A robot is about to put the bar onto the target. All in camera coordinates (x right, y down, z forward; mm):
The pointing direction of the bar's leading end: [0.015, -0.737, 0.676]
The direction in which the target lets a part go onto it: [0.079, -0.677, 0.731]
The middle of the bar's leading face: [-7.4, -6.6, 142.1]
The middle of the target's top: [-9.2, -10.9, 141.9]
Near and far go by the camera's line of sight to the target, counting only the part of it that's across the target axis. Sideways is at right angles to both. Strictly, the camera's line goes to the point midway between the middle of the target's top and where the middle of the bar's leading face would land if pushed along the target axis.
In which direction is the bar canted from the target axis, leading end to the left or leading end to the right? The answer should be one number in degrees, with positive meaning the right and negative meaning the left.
-4.5
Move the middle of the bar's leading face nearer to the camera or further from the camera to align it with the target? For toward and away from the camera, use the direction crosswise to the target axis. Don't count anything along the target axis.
Nearer
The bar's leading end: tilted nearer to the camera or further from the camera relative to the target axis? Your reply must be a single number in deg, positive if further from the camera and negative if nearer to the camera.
-3.9
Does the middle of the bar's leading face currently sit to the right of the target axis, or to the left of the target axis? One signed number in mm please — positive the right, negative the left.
3
